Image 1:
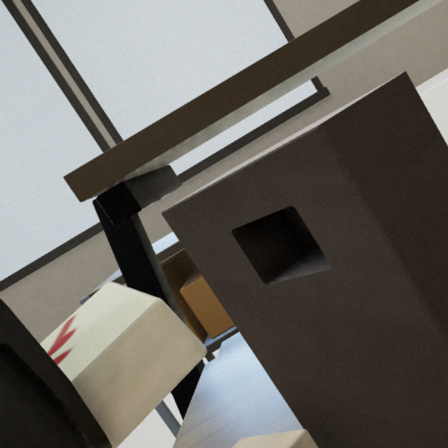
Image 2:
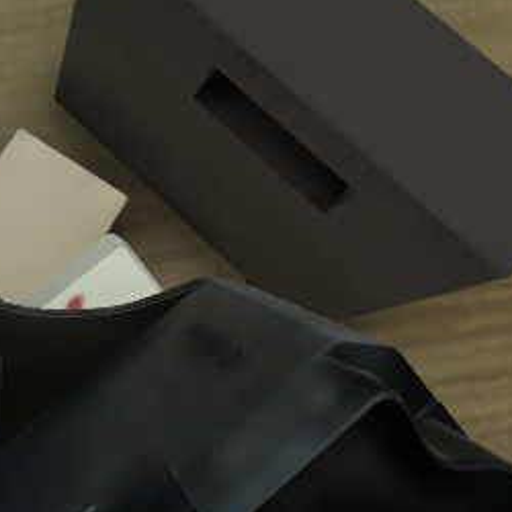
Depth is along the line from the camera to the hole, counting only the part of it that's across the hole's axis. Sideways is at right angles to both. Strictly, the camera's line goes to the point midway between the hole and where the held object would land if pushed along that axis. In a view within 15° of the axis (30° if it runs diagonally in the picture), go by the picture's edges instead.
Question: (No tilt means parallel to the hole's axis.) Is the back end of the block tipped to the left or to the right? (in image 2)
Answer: left
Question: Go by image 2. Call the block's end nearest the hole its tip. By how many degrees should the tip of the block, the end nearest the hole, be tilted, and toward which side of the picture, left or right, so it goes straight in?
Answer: 7° to the left
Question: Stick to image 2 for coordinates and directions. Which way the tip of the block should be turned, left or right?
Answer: It should be turned to the left.
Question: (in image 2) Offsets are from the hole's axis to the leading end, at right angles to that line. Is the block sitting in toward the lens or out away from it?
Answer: in
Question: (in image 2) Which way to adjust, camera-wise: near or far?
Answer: Far.
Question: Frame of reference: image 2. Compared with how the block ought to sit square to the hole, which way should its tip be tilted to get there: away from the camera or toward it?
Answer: Away from the camera
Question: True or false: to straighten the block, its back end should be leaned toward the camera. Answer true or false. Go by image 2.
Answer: true
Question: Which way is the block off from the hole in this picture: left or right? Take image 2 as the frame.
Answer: right
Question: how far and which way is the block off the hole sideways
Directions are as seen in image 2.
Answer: 6 mm right
